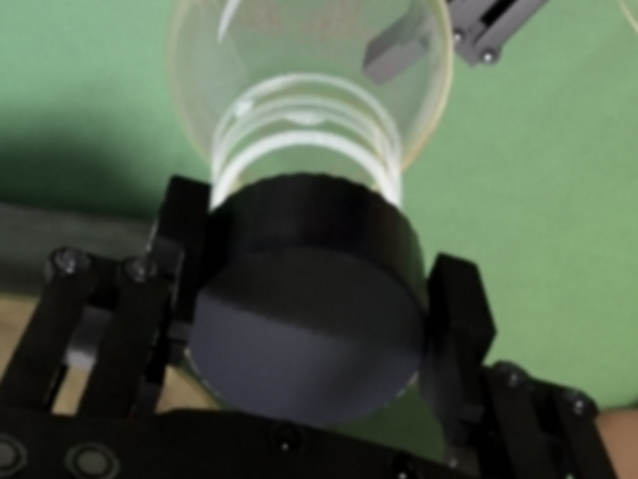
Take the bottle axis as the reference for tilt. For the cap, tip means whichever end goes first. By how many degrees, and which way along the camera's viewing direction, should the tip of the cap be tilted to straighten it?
5° away from the camera

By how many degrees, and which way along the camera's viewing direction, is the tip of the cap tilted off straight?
5° toward the camera

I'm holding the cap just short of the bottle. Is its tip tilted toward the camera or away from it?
Toward the camera.

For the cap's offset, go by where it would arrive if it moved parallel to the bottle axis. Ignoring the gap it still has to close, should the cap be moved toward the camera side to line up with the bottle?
Yes
